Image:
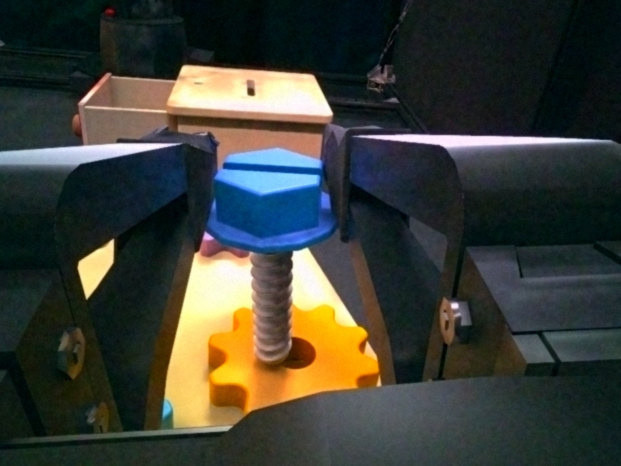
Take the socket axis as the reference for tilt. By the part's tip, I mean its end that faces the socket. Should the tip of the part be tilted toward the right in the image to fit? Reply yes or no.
no
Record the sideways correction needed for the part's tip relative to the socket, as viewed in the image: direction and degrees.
Left, 4°
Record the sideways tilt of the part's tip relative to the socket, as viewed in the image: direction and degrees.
Right, 4°
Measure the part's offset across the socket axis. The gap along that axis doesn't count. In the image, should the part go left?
No
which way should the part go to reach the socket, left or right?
right
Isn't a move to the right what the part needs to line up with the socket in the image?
Yes
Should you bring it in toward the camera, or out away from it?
Out away from it
